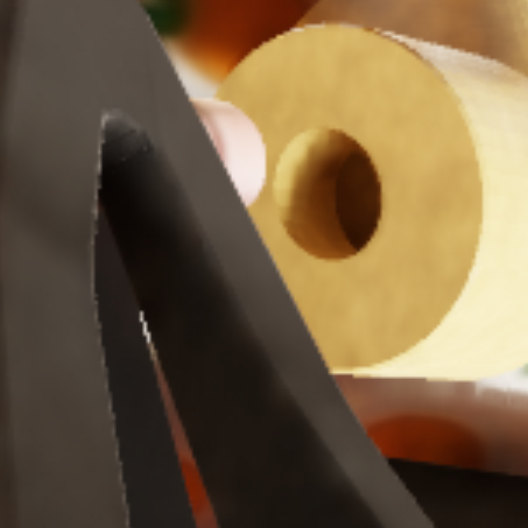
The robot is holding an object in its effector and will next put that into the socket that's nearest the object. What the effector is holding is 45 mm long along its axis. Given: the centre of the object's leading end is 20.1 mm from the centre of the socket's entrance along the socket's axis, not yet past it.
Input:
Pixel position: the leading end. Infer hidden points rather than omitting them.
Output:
(220, 156)
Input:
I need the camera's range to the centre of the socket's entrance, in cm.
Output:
18.9 cm
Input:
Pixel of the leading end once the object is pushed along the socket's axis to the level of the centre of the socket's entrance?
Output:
(353, 178)
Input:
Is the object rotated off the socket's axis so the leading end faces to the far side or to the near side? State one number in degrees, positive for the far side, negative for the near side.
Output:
3
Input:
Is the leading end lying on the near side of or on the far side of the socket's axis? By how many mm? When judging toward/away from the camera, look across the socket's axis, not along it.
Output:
near side, 2.5 mm
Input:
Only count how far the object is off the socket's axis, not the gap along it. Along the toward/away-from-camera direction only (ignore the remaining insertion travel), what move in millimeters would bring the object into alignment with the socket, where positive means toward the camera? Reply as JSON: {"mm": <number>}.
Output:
{"mm": -2.5}
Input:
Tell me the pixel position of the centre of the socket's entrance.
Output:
(327, 193)
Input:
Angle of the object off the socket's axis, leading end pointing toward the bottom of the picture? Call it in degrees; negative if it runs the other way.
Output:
-4
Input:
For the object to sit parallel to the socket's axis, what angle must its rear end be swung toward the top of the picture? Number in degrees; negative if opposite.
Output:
4
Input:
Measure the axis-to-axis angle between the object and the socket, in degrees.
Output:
5 degrees
